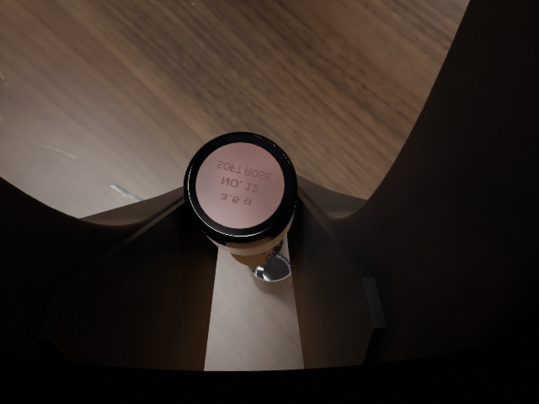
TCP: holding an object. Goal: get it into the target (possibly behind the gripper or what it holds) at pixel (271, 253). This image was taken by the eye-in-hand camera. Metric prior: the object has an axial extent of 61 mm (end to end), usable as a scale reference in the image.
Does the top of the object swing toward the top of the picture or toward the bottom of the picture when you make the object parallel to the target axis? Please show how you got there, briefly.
Leading end at (254, 238)
50 mm back along its center line: (243, 199)
If it were straight, that would be at (242, 186)
The difference has a component of 12.4 px toward the bottom of the picture
At about 5.3 px/mm, that's 12.4 / 5.3 = 2.3 mm
Its top leans asin(2.3 / 50) = 3° that way, so its leading end points toward the top of the picture
Answer: Up

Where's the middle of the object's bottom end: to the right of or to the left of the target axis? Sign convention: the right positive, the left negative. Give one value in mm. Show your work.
Leading end at (254, 238), target at (271, 253)
Gap along the axis ≈ 28.9 mm
Pushed straight in, it lands at (258, 254)
Its miss has a component of 13.2 px to the left
Scale that way ≈ 2.99 px/mm
Offset = 13.2 / 2.99 = 4.4 mm
Answer: -4.4

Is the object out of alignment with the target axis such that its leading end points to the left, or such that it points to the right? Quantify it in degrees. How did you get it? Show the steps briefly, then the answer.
Leading end at (254, 238)
50 mm back along its center line: (243, 199)
If it were straight, that would be at (242, 186)
The difference has a component of 1.7 px to the right
At about 5.51 px/mm, that's 1.7 / 5.51 = 0.3 mm
Its top leans asin(0.3 / 50) = 0° that way
Answer: 0°

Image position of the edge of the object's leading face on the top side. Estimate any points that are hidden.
(254, 210)

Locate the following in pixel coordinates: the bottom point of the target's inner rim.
(271, 280)

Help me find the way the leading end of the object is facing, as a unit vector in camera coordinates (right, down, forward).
[0.01, 0.21, 0.98]

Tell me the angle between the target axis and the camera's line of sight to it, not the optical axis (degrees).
9°

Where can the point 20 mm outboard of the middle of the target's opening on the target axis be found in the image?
(270, 242)

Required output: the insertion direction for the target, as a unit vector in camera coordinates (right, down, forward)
[0.02, 0.26, 0.97]

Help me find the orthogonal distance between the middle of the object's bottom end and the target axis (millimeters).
4.4 mm
